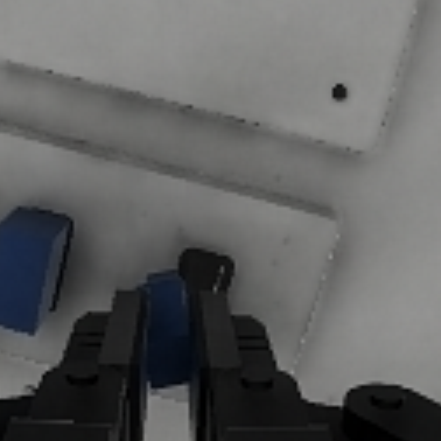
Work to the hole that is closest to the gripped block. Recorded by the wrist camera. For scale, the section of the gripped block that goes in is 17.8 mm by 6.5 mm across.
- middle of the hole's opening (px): (196, 302)
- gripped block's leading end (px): (170, 310)
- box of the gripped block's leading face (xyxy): [146, 268, 194, 350]
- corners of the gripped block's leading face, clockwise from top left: (146, 275), (176, 268), (194, 344), (165, 350)
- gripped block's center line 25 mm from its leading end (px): (169, 360)
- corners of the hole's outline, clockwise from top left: (191, 257), (225, 266), (201, 346), (168, 337)
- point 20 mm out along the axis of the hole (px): (190, 340)
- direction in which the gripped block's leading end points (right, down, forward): [0.02, -0.25, 0.97]
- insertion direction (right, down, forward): [0.10, -0.25, 0.96]
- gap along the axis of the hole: 2.8 mm
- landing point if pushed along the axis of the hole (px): (171, 305)
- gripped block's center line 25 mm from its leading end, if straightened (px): (158, 360)
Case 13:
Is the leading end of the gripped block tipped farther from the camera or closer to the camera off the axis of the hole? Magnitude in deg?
farther, 1 degree
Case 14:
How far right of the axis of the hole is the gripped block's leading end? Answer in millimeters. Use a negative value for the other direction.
-5.1
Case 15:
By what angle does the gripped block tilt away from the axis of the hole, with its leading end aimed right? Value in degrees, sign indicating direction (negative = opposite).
-4
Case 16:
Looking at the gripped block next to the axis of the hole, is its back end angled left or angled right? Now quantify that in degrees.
right, 4 degrees
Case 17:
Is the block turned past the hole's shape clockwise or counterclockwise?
counterclockwise
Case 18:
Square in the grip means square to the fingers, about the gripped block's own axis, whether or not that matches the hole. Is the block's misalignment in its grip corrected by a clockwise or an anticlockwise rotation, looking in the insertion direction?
Clockwise
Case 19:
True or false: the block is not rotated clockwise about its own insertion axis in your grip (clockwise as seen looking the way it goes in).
True
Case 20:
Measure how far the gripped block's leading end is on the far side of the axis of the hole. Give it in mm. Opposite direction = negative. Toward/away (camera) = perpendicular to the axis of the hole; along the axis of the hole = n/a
1.8
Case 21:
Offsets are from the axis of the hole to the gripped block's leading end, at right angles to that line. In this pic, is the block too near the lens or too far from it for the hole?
Too far
